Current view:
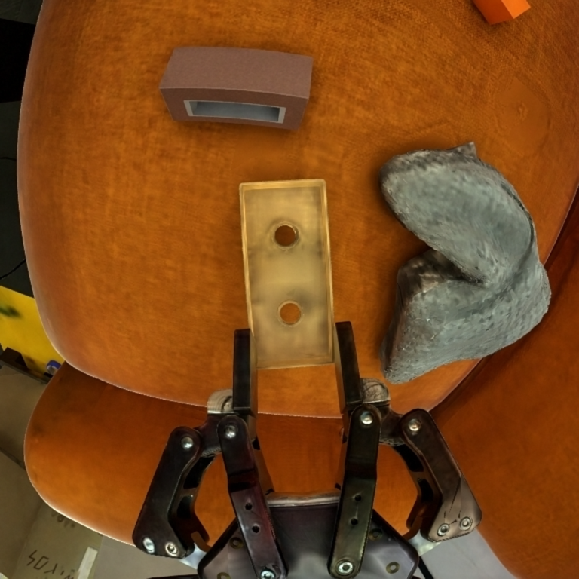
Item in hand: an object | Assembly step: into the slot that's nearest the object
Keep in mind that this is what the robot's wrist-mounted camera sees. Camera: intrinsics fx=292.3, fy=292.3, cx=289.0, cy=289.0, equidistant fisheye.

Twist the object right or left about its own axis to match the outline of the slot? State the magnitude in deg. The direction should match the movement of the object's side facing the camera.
4° right
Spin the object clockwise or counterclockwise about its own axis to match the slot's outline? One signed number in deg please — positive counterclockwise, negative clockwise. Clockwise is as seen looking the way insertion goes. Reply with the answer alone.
-4
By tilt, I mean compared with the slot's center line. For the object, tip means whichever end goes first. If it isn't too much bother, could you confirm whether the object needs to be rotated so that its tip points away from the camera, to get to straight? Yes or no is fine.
Yes
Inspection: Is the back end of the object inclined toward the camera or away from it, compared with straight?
The back end is inclined 3° away from the camera.
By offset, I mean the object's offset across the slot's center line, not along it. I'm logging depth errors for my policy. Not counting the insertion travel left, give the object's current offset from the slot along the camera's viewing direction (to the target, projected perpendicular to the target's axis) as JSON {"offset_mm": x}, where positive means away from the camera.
{"offset_mm": 8.0}
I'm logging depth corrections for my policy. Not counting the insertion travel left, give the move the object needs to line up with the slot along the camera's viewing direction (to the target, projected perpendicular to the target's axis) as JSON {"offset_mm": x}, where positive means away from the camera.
{"offset_mm": -8.0}
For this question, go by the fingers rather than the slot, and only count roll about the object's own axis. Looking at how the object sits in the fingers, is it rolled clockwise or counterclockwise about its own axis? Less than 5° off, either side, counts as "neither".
neither
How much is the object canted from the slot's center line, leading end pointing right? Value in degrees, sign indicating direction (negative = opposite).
-10
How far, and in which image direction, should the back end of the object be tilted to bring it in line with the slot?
10° to the left
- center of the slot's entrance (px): [234, 110]
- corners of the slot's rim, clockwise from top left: [188, 101], [280, 107], [277, 121], [193, 115]
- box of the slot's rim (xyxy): [188, 101, 280, 121]
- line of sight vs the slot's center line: 56°
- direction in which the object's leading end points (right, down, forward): [-0.06, -1.00, -0.07]
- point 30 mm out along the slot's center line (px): [223, 164]
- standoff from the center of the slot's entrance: 32.6 mm
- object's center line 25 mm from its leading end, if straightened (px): [276, 233]
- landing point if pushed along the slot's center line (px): [289, 126]
